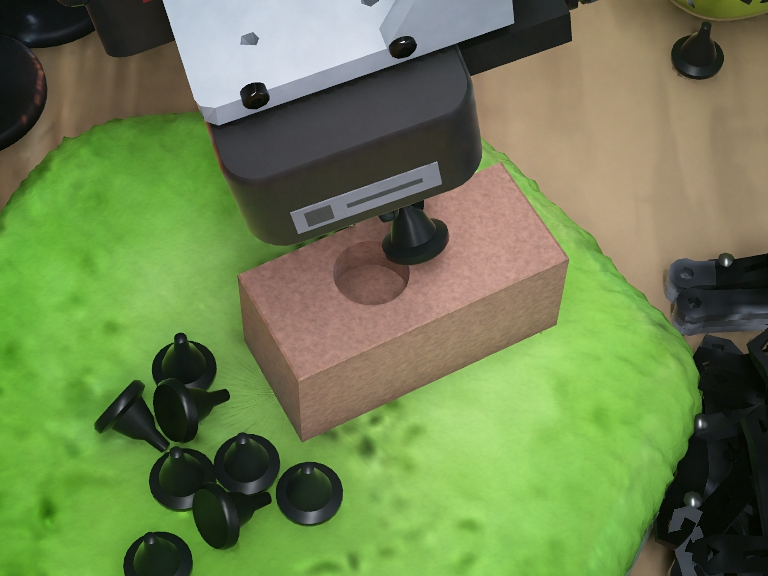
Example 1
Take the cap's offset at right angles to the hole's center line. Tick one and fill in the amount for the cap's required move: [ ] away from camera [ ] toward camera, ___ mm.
Toward camera, 3.2 mm
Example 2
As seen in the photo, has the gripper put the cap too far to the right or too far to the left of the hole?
It has put it too far to the right.
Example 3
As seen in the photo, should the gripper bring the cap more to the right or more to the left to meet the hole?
It should bring it more to the left.
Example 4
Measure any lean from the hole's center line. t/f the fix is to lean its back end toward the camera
true
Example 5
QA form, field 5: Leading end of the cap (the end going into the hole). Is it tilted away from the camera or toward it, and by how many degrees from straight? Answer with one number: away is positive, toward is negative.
-22°
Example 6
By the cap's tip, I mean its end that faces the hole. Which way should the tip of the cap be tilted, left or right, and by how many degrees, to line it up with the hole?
Left, 17 degrees
